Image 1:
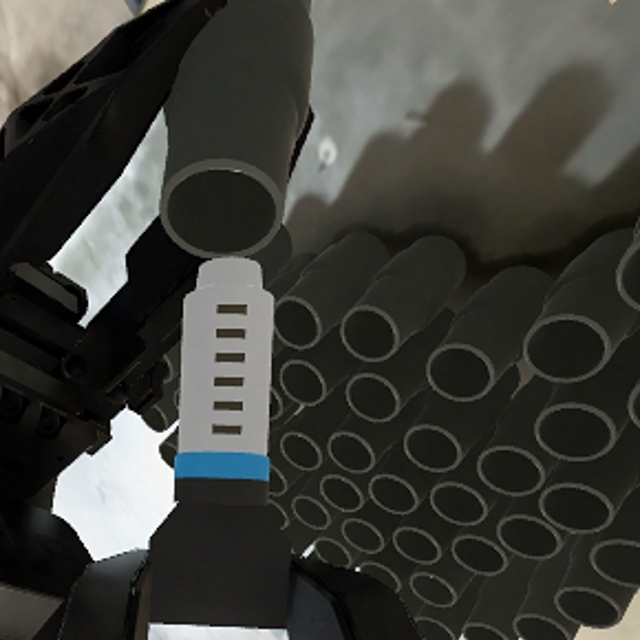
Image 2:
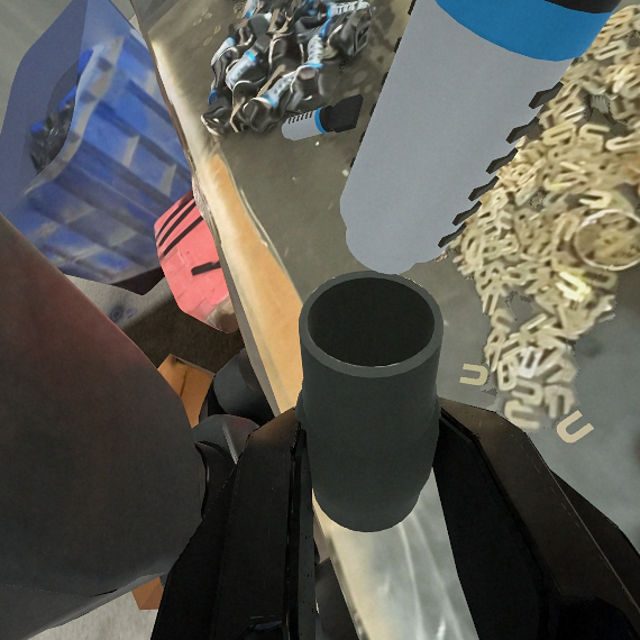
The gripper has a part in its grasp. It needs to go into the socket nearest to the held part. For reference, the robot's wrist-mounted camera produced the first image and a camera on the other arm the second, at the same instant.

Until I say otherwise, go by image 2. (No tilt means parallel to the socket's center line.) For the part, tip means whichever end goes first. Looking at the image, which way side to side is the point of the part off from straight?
Left
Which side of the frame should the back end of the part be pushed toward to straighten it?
Left
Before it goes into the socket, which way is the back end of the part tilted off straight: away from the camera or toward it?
The back end is tilted 9° toward the camera.
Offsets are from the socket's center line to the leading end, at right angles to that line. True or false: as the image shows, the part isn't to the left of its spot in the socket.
True
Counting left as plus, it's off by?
-1.3 mm
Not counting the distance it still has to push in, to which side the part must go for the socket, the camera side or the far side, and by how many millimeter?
To the camera side, 2.4 mm.
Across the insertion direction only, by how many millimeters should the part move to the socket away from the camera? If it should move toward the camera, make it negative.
-2.4 mm
